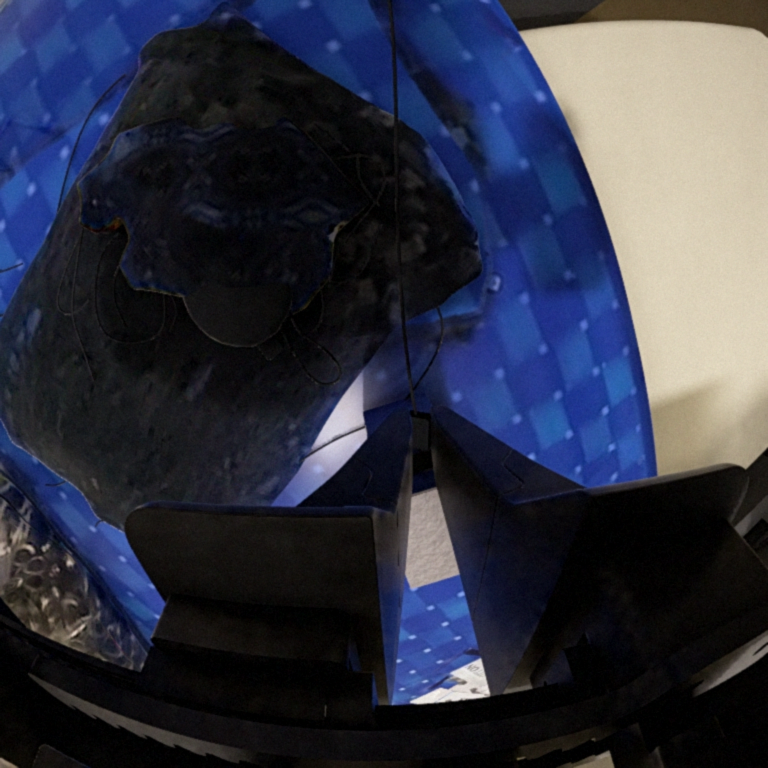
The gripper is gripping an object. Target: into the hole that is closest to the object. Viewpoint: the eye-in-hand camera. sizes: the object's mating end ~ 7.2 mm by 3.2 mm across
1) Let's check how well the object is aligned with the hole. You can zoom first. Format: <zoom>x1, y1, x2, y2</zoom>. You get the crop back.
<zoom>350, 360, 500, 510</zoom>
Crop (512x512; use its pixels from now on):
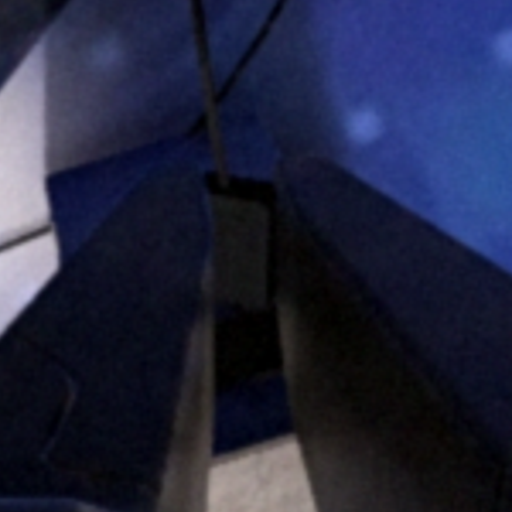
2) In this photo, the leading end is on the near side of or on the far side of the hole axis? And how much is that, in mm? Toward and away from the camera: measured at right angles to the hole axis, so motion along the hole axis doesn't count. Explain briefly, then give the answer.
Leading end at (234, 299), hole at (244, 345)
Gap along the axis ≈ 4.7 mm
Pushed straight in, it lands at (246, 343)
Its miss has a component of 1.5 px to the far side
Scale that way ≈ 6.53 px/mm
Offset = 1.5 / 6.53 = 0.2 mm
Answer: Far side, 0.2 mm
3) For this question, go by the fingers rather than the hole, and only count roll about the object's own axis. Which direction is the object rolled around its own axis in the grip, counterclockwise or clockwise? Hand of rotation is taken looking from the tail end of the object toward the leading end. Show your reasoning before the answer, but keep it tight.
Across its leading end, its midline runs from (195, 291) to (273, 308)
Square in the fingers, that would run from (192, 301) to (275, 297)
So it's rolled about 26° clockwise
Answer: Clockwise
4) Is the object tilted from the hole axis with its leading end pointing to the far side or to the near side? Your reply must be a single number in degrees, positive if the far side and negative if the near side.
4
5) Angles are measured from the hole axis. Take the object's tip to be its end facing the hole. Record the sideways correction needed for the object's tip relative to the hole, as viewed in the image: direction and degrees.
Right, 13°
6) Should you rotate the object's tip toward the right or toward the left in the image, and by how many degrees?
Toward the right, 13°
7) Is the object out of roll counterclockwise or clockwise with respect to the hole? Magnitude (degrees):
Clockwise, 33°
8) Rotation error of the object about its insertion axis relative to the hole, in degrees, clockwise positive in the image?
+33
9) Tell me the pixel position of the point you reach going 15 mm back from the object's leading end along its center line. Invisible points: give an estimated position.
(235, 141)
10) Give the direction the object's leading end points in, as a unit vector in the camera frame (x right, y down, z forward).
[0.04, 0.90, 0.43]
